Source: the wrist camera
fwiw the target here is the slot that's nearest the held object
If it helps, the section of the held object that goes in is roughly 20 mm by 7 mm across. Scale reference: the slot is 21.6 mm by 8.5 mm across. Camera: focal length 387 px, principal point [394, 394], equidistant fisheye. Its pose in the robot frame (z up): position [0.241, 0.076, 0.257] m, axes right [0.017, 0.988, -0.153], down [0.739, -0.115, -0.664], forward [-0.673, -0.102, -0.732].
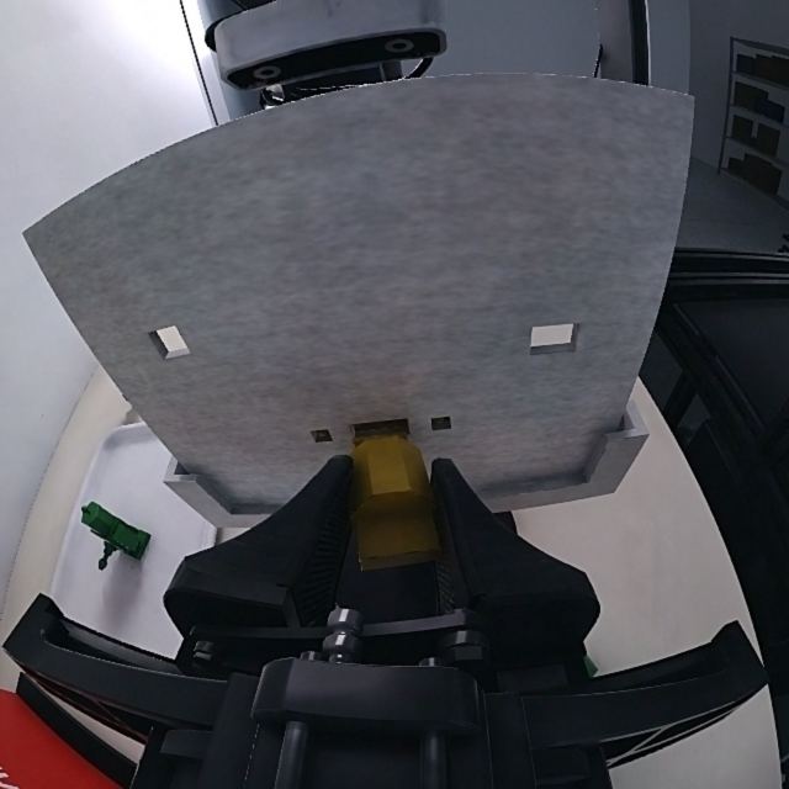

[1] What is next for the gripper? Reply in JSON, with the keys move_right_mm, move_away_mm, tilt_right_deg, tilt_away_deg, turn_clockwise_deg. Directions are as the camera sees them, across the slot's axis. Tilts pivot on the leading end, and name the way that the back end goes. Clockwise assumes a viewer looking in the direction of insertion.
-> {"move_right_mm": 0.0, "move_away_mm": -0.1, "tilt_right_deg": -7, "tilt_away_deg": 14, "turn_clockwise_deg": -7}
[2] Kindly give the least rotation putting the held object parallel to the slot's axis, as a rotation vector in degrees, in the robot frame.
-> [0, 12, -9]
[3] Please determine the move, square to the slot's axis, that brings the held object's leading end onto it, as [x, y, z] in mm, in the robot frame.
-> [0.0, 0.1, 0.1]
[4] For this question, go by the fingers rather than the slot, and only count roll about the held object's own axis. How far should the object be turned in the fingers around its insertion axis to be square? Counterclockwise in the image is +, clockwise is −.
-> -4°
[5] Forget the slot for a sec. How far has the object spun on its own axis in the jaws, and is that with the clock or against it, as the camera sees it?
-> 4 degrees against the clock
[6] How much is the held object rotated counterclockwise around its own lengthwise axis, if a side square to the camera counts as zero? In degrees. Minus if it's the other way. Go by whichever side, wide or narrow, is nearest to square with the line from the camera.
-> -4
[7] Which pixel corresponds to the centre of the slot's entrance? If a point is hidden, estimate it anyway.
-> [379, 430]
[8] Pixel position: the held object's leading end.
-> [379, 440]
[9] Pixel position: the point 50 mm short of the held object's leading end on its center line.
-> [399, 552]
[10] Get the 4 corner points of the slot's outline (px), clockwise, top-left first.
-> [349, 425], [406, 419], [409, 434], [354, 440]
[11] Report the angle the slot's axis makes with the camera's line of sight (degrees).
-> 51°
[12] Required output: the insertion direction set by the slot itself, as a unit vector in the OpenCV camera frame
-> [-0.01, -0.71, 0.70]
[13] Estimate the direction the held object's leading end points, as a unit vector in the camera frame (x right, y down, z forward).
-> [-0.14, -0.53, 0.84]
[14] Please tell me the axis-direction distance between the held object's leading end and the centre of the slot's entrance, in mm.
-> 4.7 mm
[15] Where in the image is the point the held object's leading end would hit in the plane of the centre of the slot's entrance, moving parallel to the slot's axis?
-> [379, 430]
